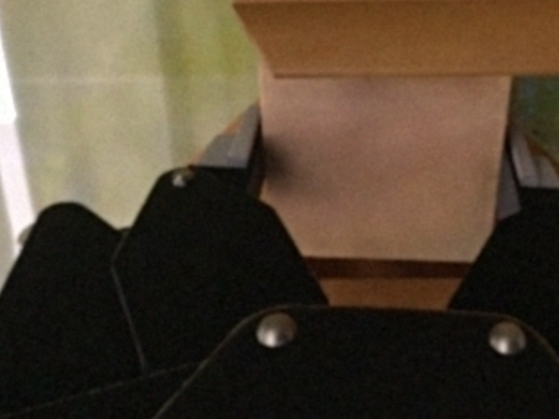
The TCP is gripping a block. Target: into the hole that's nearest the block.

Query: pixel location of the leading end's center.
(381, 192)
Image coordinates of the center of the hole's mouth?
(382, 202)
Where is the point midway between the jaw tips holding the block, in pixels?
(384, 138)
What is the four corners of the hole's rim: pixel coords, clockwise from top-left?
(289, 137), (464, 137), (490, 277), (279, 283)
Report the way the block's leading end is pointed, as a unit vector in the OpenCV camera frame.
[-0.10, 0.84, 0.54]
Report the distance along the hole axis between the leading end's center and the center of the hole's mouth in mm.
9 mm
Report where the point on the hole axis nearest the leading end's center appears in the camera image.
(383, 180)
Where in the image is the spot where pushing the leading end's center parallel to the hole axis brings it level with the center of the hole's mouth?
(380, 213)
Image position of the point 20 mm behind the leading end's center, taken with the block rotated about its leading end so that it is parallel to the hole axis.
(384, 141)
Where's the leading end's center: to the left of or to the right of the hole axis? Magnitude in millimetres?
0 mm
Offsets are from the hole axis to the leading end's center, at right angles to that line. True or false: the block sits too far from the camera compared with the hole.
False
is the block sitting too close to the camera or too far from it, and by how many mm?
too close to the camera, 5 mm
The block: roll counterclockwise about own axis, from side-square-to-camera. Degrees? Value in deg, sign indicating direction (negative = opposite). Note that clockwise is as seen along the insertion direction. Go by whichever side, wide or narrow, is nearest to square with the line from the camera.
1
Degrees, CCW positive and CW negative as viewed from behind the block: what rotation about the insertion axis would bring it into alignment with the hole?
3°
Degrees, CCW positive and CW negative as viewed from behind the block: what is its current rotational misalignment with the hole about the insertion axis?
-3°
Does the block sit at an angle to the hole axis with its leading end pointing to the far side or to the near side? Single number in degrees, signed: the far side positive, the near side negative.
-8
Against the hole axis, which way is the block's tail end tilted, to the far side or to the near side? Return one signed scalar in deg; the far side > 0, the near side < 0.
8
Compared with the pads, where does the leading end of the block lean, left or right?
right
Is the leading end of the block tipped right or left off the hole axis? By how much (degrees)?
0°
